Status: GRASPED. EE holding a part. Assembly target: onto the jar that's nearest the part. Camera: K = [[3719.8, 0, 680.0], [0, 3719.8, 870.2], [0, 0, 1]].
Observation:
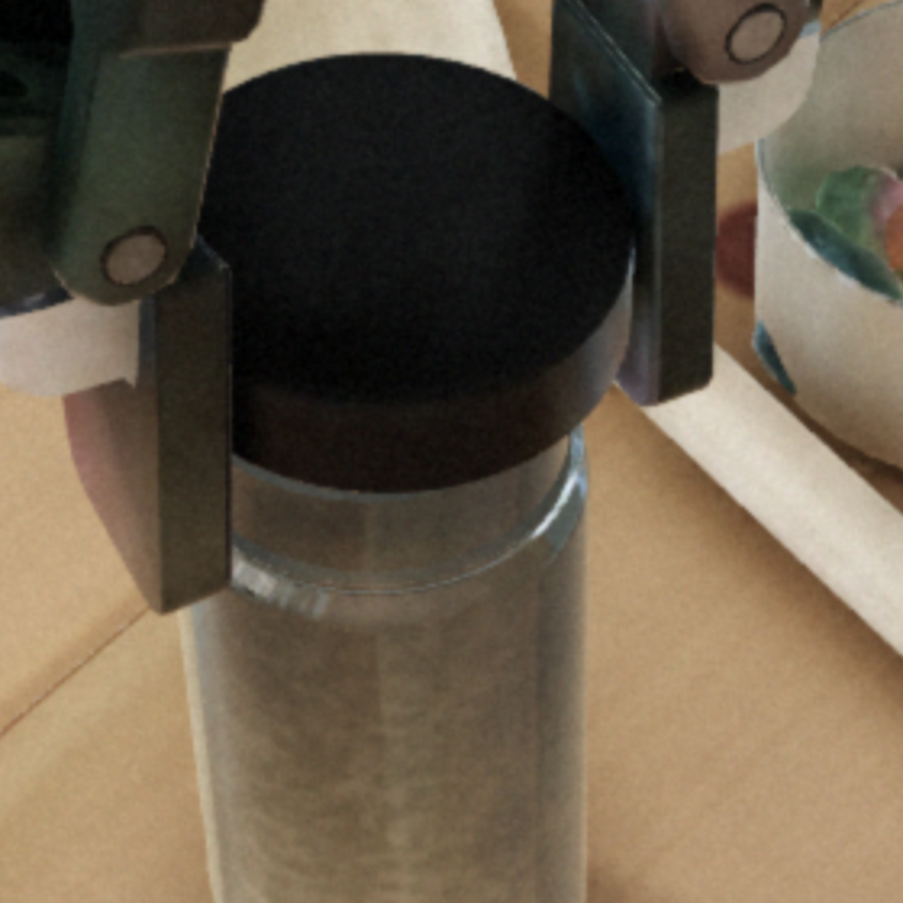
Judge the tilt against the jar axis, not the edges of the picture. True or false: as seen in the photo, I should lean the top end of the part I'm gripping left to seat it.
True
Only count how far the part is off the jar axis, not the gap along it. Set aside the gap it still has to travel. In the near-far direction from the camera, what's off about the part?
It's too near the camera.
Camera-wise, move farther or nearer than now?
Farther
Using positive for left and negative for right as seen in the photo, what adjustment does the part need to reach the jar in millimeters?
+1.4 mm
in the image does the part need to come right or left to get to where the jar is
left
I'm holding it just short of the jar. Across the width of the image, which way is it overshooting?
To the right.
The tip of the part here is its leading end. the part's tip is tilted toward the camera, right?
no
